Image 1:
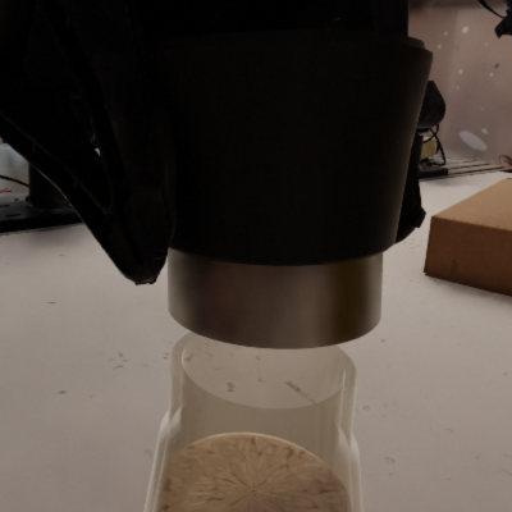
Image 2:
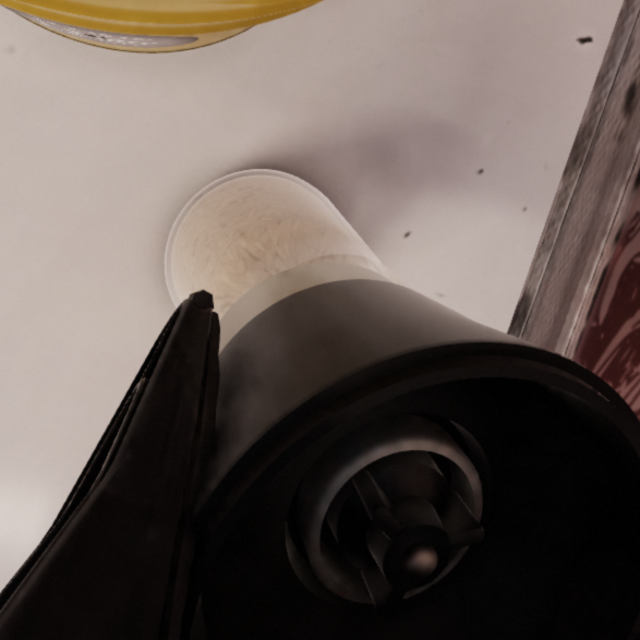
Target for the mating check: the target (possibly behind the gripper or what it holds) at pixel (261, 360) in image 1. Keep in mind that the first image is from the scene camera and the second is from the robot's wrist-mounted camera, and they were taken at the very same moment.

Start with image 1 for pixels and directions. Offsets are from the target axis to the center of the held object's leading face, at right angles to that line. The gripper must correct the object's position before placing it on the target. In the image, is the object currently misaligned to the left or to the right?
To the right
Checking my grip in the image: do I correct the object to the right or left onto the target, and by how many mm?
Left, 1 mm
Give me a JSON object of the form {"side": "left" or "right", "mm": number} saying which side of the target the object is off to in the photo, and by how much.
{"side": "right", "mm": 1}
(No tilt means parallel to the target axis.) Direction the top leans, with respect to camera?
Away from the camera.
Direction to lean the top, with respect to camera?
Toward the camera.
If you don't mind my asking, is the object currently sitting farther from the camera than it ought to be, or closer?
farther
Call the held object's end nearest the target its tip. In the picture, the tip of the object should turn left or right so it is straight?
left
